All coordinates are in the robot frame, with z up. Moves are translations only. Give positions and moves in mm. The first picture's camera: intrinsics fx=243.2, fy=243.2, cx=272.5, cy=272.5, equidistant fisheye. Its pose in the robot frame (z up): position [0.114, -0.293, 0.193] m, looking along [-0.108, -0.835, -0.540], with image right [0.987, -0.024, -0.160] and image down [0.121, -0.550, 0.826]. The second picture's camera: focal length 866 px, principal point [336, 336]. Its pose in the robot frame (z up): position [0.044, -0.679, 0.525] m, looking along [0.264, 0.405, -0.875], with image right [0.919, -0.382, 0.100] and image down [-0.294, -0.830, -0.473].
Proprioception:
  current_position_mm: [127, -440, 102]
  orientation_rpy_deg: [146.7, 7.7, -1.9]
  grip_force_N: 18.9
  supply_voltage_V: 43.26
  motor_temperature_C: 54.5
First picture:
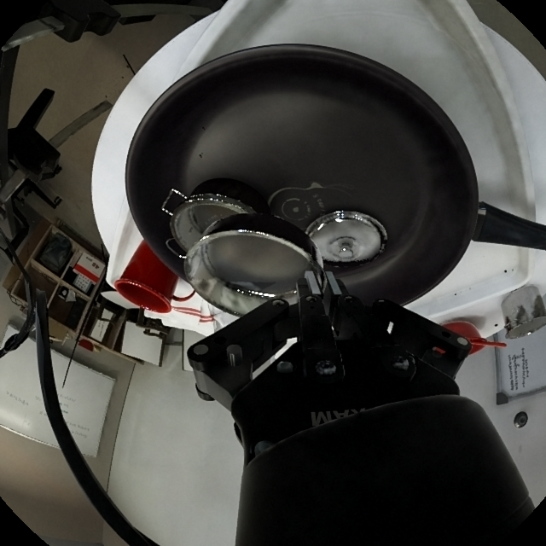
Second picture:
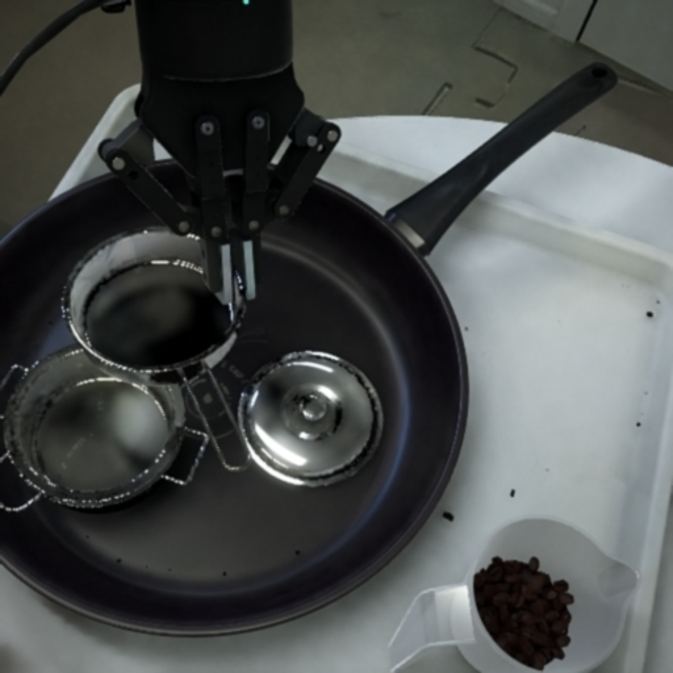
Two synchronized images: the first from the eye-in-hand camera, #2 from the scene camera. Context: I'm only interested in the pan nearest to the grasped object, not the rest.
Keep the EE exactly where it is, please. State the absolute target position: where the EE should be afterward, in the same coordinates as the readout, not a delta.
[127, -440, 102]
